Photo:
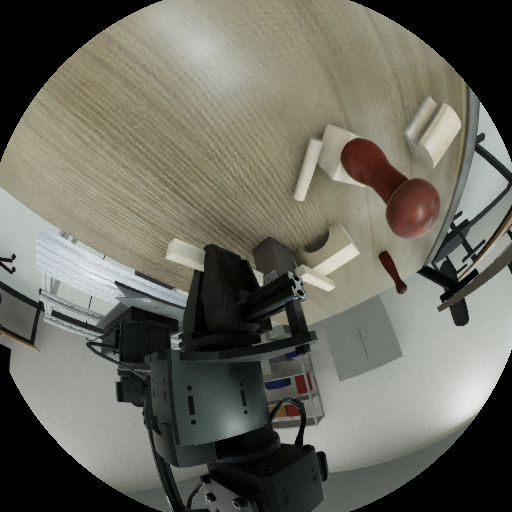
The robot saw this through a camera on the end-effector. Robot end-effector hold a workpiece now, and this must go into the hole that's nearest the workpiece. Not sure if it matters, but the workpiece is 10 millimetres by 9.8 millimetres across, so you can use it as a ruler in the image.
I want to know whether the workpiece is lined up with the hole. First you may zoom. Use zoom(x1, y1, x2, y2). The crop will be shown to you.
zoom(210, 240, 310, 340)
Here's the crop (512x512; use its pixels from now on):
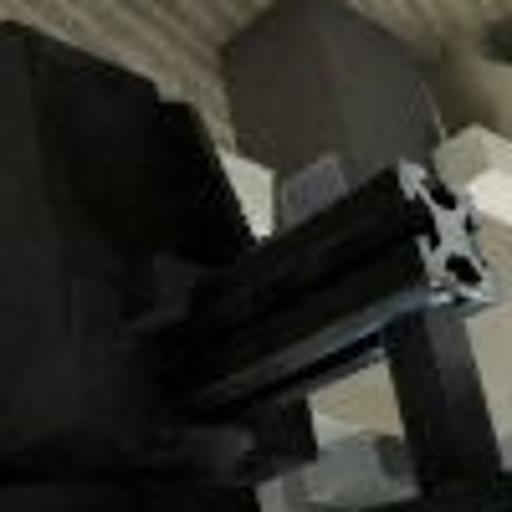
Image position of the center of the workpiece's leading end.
(249, 208)
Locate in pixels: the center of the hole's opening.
(314, 203)
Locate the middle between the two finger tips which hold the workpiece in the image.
(47, 108)
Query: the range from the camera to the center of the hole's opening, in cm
15.3 cm
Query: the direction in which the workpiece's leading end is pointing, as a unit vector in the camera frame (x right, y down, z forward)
[0.71, 0.33, 0.62]
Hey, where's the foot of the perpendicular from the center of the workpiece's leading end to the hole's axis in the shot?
(245, 178)
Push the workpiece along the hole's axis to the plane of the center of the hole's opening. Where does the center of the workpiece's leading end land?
(319, 231)
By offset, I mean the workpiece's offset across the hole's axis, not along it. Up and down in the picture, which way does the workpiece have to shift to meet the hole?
Up
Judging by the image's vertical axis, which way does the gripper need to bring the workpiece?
Up
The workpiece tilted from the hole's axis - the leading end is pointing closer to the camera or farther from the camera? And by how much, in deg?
Unclear from this view: somewhere between 12° closer and 16° farther. A closer look or another angle would help.
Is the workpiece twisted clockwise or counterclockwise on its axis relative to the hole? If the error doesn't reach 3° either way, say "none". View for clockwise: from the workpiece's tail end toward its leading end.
clockwise
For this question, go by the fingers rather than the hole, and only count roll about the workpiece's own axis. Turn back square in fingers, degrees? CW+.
-14°
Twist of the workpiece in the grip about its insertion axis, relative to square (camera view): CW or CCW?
CW
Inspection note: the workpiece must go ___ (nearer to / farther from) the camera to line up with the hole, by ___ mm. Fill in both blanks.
Farther from, 3 mm
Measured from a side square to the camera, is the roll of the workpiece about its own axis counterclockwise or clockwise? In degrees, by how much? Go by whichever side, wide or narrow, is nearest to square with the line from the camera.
26° counterclockwise
